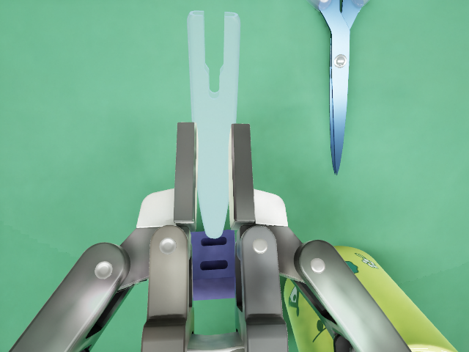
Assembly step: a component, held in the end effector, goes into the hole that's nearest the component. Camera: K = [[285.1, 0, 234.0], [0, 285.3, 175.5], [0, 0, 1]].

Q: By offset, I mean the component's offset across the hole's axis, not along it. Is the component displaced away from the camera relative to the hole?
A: Yes
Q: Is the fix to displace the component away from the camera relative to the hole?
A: No
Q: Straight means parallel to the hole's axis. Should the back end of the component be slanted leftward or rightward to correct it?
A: It should be slanted leftward.
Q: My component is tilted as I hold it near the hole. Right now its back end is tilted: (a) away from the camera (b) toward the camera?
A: a
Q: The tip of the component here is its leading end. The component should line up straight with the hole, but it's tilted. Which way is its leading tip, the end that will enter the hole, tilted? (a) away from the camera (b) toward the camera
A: b
